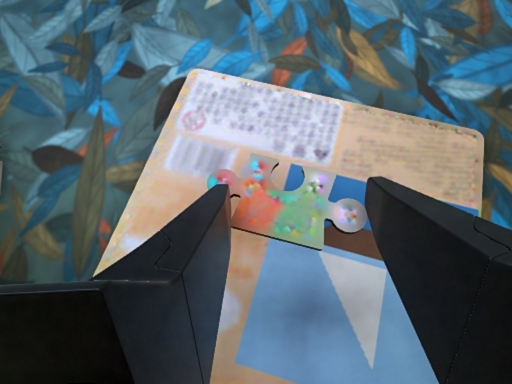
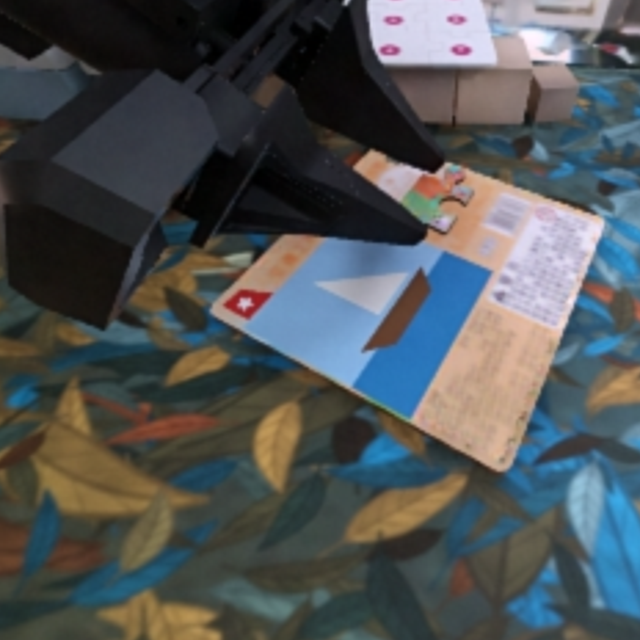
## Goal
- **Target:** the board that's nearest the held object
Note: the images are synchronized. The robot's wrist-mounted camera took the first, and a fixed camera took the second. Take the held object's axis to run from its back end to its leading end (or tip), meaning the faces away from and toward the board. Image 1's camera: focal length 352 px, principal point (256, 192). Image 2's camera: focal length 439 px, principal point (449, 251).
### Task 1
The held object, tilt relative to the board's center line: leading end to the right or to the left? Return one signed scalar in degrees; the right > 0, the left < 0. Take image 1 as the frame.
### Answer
0

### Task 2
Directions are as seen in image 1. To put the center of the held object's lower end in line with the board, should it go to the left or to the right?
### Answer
Right

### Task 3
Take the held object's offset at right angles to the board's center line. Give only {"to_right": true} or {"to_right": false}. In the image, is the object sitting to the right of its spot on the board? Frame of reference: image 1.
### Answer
{"to_right": false}
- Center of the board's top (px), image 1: (295, 234)
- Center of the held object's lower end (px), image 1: (284, 201)
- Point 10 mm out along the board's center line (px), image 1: (297, 227)
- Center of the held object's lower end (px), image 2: (433, 205)
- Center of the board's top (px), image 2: (427, 260)
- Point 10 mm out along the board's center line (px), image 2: (427, 247)
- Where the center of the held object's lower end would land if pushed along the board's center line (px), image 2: (432, 251)
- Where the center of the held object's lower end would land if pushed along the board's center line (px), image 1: (279, 231)

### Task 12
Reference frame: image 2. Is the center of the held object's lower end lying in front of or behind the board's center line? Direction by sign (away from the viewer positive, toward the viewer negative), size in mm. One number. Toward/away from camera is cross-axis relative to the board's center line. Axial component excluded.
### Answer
6.0

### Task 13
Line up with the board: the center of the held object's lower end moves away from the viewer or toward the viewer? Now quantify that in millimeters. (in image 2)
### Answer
Toward, 6.0 mm
